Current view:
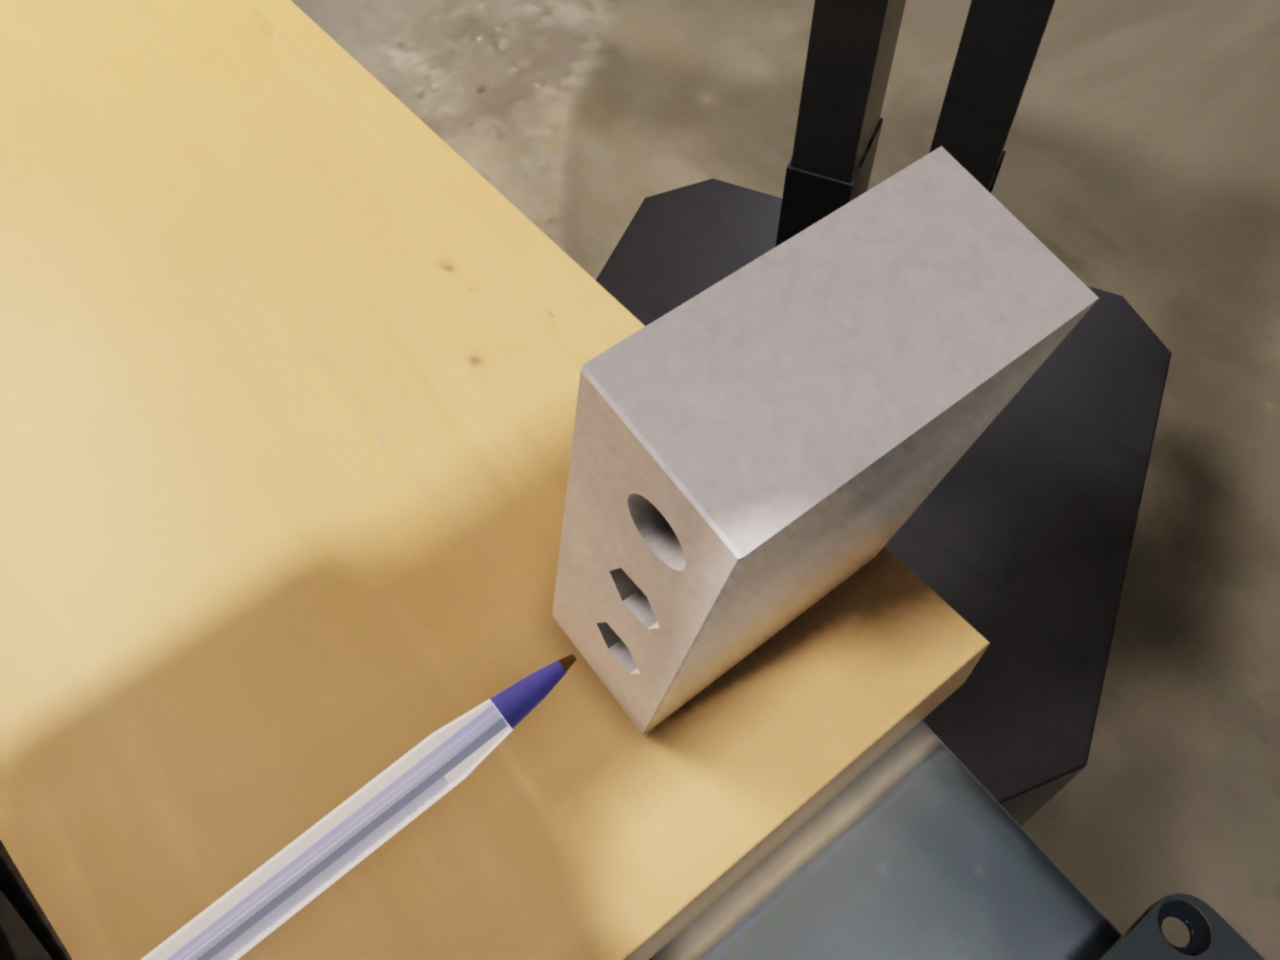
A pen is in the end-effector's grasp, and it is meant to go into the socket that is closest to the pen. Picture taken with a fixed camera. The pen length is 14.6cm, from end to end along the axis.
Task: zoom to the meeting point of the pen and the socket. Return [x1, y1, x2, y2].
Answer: [370, 530, 700, 860]
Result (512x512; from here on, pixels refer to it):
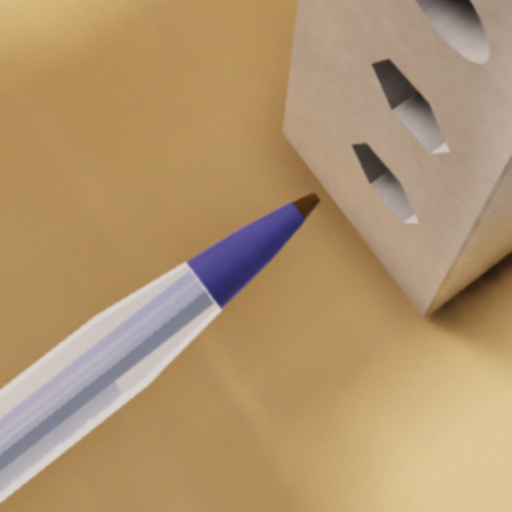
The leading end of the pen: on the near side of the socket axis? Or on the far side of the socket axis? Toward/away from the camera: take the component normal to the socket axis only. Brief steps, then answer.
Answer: Leading end at [318, 195], socket at [410, 107]
Gap along the axis ≈ 10.6 mm
Pushed straight in, it lands at [409, 129]
Its miss has a component of 13.0 px to the far side
Scale that way ≈ 2.91 px/mm
Offset = 13.0 / 2.91 = 4.5 mm
=> Far side
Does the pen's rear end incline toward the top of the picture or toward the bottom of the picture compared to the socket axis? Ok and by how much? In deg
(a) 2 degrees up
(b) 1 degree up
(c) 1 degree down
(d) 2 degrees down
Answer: d
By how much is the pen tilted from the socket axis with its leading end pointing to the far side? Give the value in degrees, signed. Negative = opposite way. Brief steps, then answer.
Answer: If it were straight, the pen would be seen about 78° from end-on
It's seen about 84° from end-on
Its rear end leans 84 - 78 = 6° to the far side, so its leading end points to the near side
=> -6
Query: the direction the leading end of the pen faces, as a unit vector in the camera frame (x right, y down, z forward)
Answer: [0.78, -0.58, 0.25]
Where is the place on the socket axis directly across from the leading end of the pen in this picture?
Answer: [316, 174]
